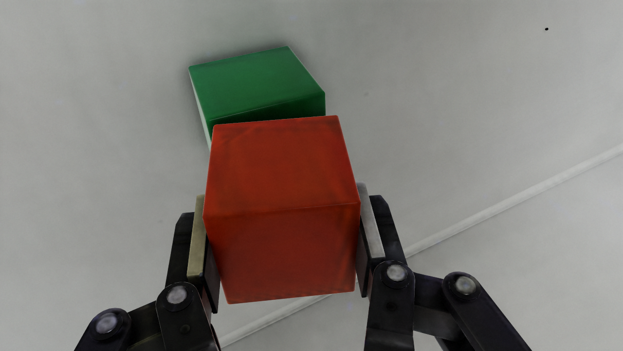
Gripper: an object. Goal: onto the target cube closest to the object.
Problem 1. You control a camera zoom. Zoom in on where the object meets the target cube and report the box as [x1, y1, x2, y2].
[180, 70, 420, 310]
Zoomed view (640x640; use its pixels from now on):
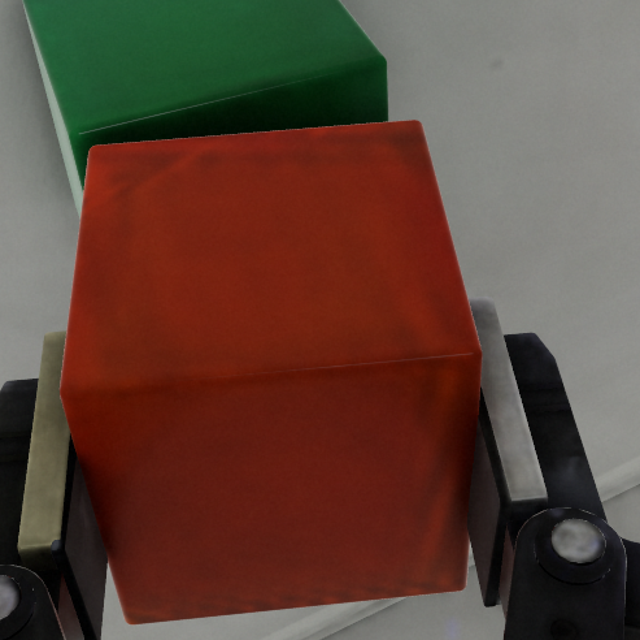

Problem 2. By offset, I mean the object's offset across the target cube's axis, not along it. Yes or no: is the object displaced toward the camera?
No

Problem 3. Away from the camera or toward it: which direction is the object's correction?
Toward the camera.

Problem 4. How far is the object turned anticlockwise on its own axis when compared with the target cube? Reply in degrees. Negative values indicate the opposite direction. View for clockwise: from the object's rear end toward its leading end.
-1

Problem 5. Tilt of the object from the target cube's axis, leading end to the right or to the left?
Right

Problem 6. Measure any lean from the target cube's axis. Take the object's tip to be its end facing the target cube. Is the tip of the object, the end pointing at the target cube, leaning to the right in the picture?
Yes
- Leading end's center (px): [268, 256]
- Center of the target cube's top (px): [251, 221]
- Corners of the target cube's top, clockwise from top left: [67, 134], [390, 56], [397, 291], [126, 369]
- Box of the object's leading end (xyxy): [87, 115, 422, 375]
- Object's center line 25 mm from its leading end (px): [276, 366]
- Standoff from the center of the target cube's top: 7.4 mm
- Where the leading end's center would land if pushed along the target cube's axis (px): [255, 229]
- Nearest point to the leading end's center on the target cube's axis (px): [264, 248]
